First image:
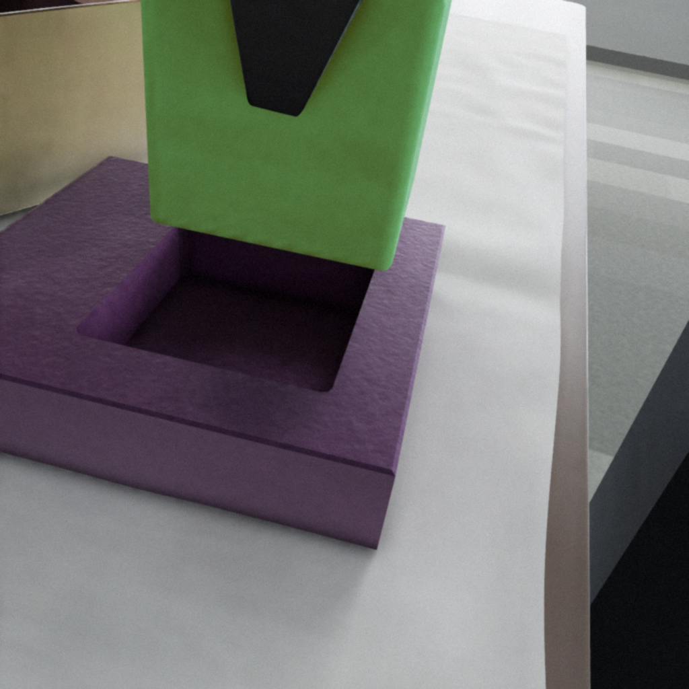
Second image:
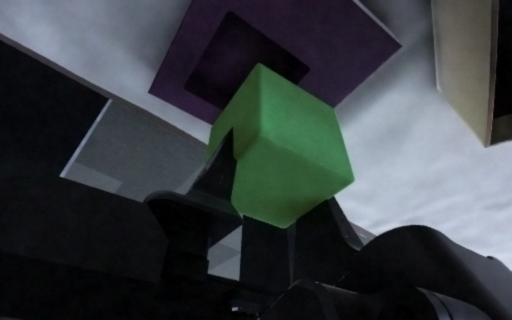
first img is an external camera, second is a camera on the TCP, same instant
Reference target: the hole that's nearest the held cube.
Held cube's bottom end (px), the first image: [296, 201]
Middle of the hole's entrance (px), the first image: [243, 293]
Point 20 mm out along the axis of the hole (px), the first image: [245, 224]
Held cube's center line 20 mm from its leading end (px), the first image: [303, 129]
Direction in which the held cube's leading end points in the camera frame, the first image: [-0.14, 0.79, 0.59]
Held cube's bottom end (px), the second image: [270, 118]
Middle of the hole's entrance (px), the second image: [244, 78]
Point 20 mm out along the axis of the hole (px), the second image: [243, 96]
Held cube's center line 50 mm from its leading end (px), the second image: [273, 176]
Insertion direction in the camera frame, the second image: [0.02, -0.73, 0.69]
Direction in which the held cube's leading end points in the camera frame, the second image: [0.01, -0.74, 0.67]
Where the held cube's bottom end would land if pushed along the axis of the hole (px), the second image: [270, 103]
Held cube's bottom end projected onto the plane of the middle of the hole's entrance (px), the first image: [292, 253]
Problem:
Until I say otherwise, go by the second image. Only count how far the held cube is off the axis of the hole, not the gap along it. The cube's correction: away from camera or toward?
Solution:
Toward the camera.
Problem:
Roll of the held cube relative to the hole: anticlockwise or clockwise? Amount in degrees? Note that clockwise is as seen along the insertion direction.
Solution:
Anticlockwise, 2 degrees
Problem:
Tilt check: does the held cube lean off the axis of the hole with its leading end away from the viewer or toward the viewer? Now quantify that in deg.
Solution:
Toward, 1 degree
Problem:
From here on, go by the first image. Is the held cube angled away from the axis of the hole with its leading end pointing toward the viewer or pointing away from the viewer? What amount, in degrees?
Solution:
Toward, 1 degree
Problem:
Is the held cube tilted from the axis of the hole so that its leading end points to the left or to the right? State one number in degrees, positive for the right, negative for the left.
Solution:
-1
